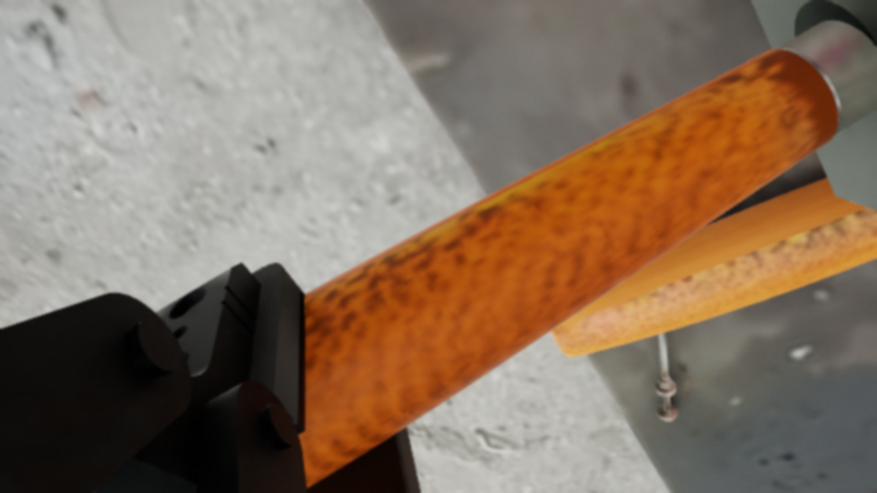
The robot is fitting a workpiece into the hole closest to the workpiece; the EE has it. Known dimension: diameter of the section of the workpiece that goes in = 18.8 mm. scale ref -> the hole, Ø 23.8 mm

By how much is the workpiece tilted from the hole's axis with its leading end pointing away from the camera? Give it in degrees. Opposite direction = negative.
5

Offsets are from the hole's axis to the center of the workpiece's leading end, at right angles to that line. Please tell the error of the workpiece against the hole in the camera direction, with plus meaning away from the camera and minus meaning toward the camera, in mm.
-13 mm

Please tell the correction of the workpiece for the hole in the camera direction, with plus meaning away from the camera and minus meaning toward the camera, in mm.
+13 mm

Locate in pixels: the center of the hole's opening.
(838, 57)

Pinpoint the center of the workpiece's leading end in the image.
(854, 62)

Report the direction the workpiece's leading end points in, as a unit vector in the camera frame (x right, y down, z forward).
[0.86, -0.51, -0.04]

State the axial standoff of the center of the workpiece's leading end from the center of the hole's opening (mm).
5 mm

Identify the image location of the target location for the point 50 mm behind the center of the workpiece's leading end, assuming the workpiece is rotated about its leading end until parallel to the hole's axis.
(593, 218)

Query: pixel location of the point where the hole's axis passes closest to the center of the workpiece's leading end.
(811, 73)
